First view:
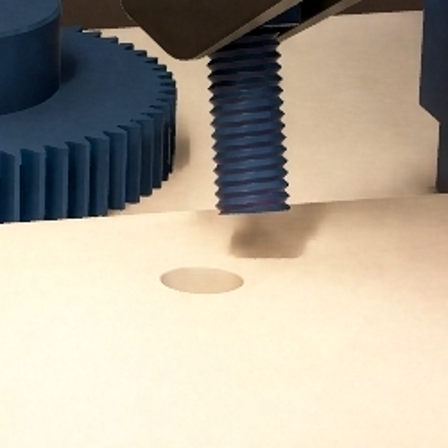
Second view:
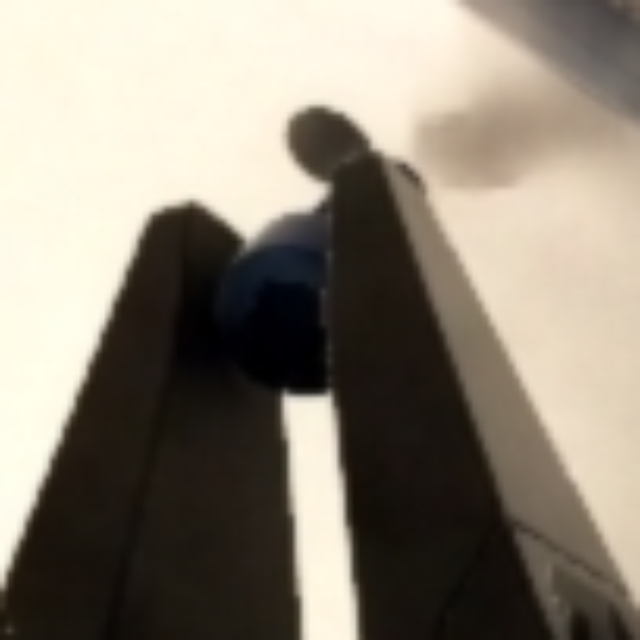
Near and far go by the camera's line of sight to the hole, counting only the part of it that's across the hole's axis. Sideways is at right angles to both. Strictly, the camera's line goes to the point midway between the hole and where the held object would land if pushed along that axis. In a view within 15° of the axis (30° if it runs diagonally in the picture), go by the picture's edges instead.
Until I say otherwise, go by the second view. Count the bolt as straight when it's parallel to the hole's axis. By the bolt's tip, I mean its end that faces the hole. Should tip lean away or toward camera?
toward

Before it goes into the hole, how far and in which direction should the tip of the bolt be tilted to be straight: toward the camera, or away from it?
18.2° toward the camera

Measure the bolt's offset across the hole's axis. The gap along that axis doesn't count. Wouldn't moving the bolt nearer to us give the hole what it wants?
No

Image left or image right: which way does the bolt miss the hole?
Image right

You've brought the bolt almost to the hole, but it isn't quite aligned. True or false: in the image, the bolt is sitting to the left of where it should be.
False
